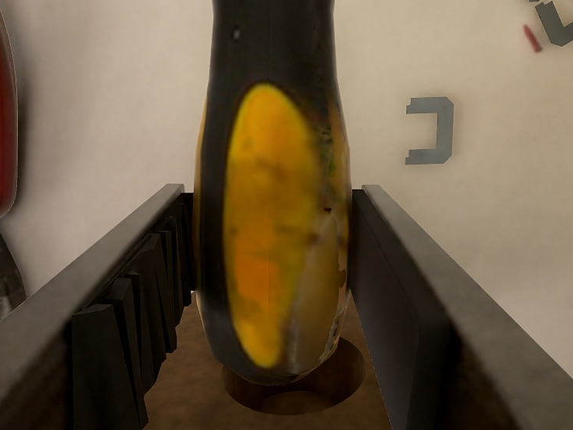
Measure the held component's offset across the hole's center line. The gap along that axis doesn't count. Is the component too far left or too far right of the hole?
left
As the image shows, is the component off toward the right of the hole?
No
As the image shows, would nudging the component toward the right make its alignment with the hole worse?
No
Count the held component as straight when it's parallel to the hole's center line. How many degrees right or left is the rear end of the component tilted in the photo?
5° right.
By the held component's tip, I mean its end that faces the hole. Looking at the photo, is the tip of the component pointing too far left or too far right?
It's pointing too far left.
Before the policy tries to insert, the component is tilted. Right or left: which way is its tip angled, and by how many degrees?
Left, 5 degrees
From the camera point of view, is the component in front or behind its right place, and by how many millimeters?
In front, 3.7 mm
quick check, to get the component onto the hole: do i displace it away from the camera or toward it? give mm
away from the camera, 3.7 mm
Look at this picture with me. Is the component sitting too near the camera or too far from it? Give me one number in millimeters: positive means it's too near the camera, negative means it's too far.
+3.7 mm
